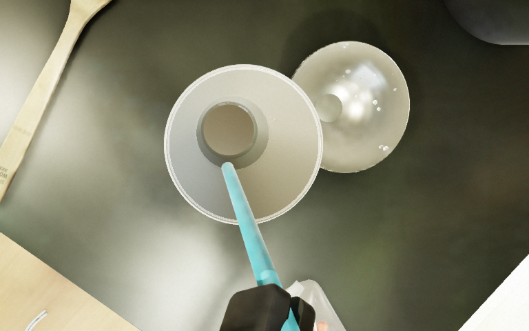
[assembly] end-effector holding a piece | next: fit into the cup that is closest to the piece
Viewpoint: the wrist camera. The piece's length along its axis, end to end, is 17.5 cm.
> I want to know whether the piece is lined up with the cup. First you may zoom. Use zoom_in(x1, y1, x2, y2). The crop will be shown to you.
zoom_in(100, 31, 400, 331)
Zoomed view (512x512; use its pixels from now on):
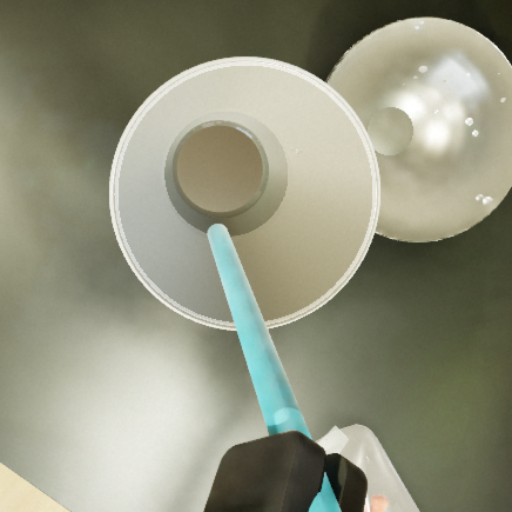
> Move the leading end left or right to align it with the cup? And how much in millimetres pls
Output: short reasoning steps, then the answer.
Leading end at (217, 232), cup at (249, 198)
Gap along the axis ≈ 2.8 mm
Pushed straight in, it lands at (216, 231)
Its miss has a component of 32.8 px left
Scale that way ≈ 2.8 px/mm
Offset = 32.8 / 2.8 = 11.7 mm
So: 11.7 mm right
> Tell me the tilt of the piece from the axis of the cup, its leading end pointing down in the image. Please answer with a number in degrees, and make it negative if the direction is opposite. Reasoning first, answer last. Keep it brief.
Leading end at (217, 232)
50 mm back along its center line: (237, 290)
If it were straight, that would be at (227, 261)
The difference has a component of 30.0 px down in the image
At about 3.49 px/mm, that's 30.0 / 3.49 = 8.6 mm
Its back end leans asin(8.6 / 50) = 10° that way, so its leading end points up in the image
So: -10
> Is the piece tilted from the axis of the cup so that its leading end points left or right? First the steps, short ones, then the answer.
Leading end at (217, 232)
50 mm back along its center line: (237, 290)
If it were straight, that would be at (227, 261)
The difference has a component of 10.7 px right
At about 3.56 px/mm, that's 10.7 / 3.56 = 3.0 mm
Its back end leans asin(3.0 / 50) = 3° that way, so its leading end points left
So: Left
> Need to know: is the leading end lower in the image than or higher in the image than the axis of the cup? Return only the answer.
Lower
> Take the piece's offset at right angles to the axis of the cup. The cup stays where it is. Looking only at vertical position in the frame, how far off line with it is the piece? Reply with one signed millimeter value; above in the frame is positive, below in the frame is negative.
-11.5 mm
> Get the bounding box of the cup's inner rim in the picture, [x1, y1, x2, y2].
[116, 64, 375, 324]
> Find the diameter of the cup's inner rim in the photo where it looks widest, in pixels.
262
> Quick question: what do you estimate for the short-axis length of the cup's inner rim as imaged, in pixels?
257
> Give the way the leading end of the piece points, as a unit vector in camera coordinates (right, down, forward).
[-0.21, -0.32, 0.92]
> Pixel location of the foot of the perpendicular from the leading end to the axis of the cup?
(250, 199)
